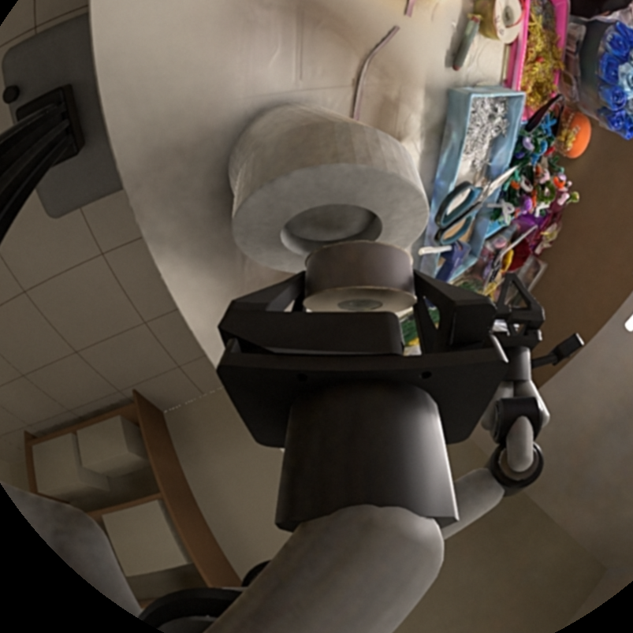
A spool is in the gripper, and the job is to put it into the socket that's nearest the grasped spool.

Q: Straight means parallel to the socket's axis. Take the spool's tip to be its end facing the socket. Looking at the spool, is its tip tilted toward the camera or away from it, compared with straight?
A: toward

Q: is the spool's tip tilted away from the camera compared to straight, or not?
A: no

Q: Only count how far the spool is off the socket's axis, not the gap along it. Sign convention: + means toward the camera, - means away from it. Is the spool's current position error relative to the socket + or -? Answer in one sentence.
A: The error is +.

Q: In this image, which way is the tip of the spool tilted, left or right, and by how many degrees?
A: Right, 7 degrees

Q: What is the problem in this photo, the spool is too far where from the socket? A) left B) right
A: B

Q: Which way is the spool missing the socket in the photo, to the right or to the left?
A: It's missing it to the right.

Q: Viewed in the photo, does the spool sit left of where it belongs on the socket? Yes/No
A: No
